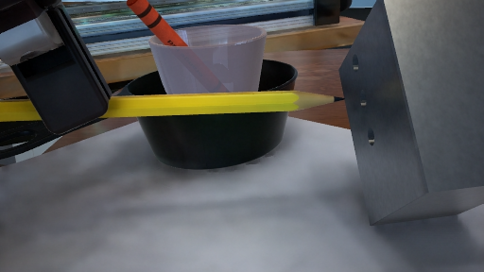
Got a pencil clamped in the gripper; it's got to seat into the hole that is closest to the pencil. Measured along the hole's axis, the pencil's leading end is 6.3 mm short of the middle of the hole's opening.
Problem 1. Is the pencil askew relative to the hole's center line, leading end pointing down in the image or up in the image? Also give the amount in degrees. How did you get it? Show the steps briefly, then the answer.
Leading end at [344, 98]
50 mm back along its center line: [209, 103]
If it were straight, that would be at [209, 112]
The difference has a component of 9.4 px up in the image
At about 2.79 px/mm, that's 9.4 / 2.79 = 3.4 mm
Its rear end leans asin(3.4 / 50) = 4° that way, so its leading end points down in the image
Answer: 4° down
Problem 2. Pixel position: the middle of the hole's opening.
[363, 99]
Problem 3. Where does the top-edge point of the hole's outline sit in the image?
[362, 89]
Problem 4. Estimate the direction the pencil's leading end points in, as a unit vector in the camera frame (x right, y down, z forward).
[0.99, -0.04, 0.11]
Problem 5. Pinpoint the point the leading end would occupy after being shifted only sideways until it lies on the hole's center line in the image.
[346, 100]
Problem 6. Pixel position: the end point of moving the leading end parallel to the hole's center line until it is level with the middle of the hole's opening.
[361, 97]
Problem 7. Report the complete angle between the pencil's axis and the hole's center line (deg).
4
